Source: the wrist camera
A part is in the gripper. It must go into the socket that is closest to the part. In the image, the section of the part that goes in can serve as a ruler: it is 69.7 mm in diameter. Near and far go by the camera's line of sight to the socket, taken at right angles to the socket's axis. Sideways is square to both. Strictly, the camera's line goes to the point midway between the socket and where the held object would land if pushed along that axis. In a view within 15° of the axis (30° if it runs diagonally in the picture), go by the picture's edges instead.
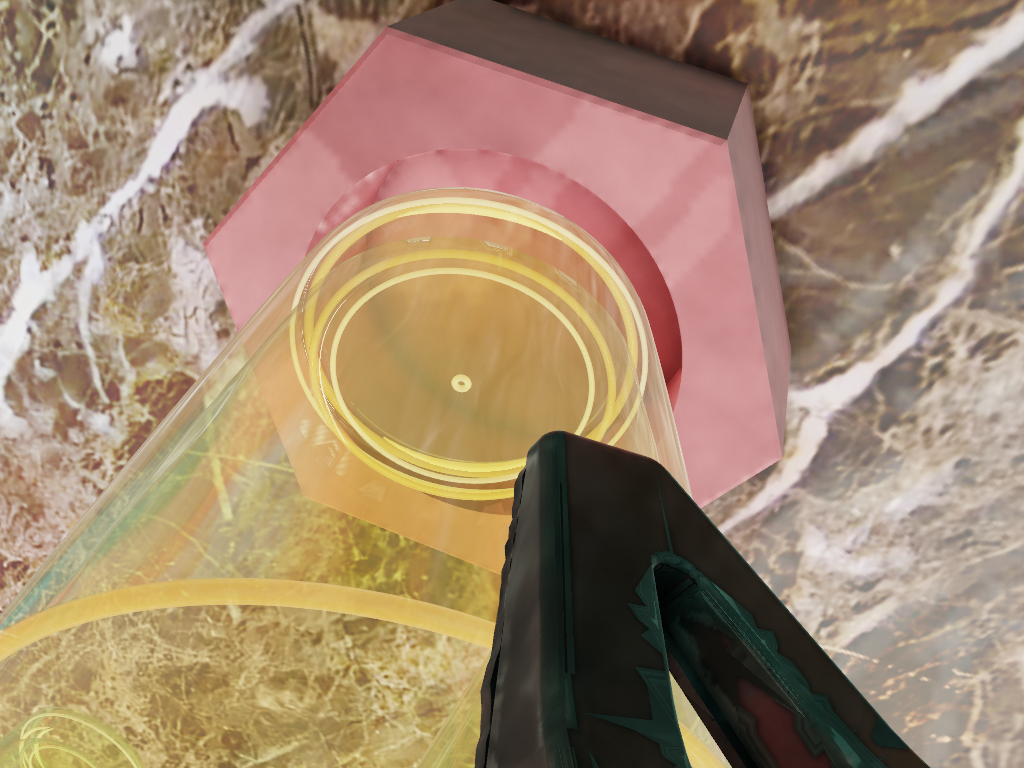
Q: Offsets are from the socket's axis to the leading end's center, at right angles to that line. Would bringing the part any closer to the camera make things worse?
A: Yes

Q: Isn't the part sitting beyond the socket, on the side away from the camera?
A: No

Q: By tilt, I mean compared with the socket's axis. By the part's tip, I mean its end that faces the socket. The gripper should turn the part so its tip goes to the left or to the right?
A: So the tip goes to the right.

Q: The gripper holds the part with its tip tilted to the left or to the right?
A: The tip is tilted to the left.

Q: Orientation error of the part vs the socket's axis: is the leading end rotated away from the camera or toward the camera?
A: Toward

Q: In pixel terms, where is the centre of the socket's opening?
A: [480, 348]

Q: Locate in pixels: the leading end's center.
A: [469, 347]

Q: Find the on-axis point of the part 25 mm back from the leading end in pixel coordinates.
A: [447, 442]

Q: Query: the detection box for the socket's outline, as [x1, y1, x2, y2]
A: [298, 149, 681, 515]

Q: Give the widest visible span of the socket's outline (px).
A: 403

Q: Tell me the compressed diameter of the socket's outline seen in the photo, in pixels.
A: 345

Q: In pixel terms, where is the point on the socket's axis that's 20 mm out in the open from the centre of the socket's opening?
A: [444, 398]

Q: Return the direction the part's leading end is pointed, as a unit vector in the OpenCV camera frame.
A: [0.10, -0.60, 0.80]

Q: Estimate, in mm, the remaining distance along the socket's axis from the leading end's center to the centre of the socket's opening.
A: 12.2 mm

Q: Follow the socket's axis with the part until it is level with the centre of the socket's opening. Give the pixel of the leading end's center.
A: [490, 319]
